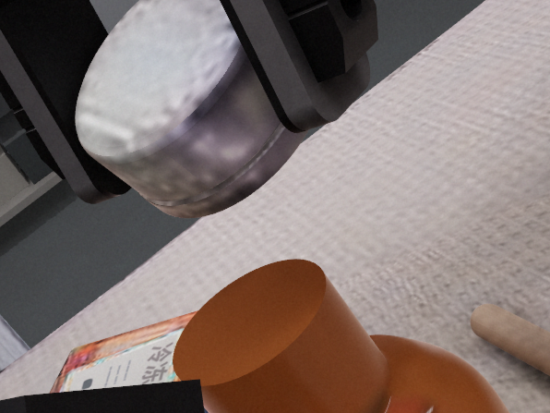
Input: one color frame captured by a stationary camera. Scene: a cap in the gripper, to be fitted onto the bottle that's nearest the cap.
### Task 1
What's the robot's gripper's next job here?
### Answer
Swing the cap's rear end 13° to the right and 15° further from the camera, pivoting on its leading end. Move the cap 18.5 mm to the left and 1.3 mm nearer to the camera. Then slide it straight on.
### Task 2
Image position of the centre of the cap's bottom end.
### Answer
[232, 118]
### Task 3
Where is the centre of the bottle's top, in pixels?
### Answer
[247, 319]
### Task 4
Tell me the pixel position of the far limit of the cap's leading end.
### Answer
[190, 75]
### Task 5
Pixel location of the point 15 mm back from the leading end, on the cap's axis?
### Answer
[175, 67]
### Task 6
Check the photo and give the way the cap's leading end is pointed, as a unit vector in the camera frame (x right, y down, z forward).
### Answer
[0.60, 0.46, 0.65]
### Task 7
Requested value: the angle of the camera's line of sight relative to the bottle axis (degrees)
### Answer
61°
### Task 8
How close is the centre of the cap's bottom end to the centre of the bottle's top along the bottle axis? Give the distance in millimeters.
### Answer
34.0 mm
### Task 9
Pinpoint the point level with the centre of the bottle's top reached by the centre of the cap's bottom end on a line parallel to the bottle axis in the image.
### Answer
[325, 261]
